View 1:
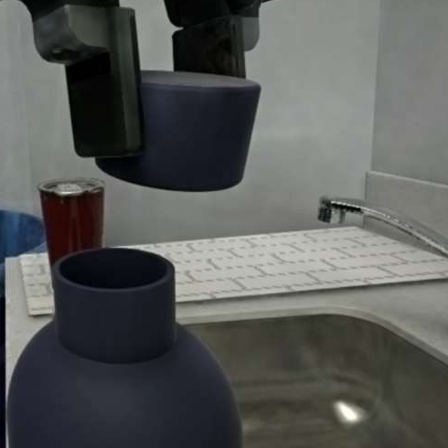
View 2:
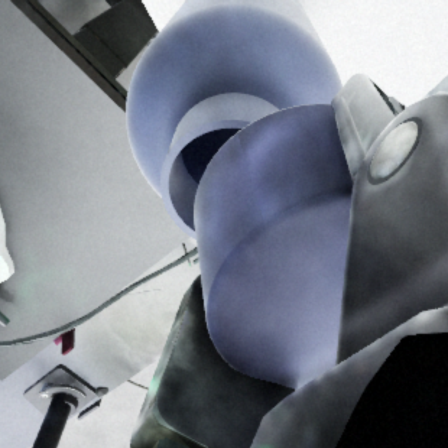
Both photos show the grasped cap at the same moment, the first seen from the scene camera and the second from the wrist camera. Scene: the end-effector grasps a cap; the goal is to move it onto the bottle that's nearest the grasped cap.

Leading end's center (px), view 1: (165, 168)
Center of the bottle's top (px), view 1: (111, 267)
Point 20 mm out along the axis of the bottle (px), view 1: (109, 203)
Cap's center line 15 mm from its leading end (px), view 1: (172, 119)
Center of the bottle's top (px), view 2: (233, 189)
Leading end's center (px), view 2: (304, 205)
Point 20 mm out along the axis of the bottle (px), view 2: (230, 232)
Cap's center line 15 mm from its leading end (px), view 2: (325, 255)
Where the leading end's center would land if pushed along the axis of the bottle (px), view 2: (294, 148)
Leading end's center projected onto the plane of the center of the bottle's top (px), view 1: (166, 258)
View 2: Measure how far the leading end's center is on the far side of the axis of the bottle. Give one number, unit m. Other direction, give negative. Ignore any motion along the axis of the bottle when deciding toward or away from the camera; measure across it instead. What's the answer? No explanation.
-0.0106
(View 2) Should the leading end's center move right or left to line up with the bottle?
Left
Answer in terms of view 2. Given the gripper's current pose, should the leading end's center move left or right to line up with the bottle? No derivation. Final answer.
Left
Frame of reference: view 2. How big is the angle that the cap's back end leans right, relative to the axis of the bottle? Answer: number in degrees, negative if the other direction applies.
9
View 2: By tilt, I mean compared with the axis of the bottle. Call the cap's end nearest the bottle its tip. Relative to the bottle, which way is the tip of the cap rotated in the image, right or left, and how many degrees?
Left, 9 degrees
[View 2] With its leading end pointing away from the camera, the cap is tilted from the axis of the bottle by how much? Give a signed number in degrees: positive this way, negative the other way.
-6
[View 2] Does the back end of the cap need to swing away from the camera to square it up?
No
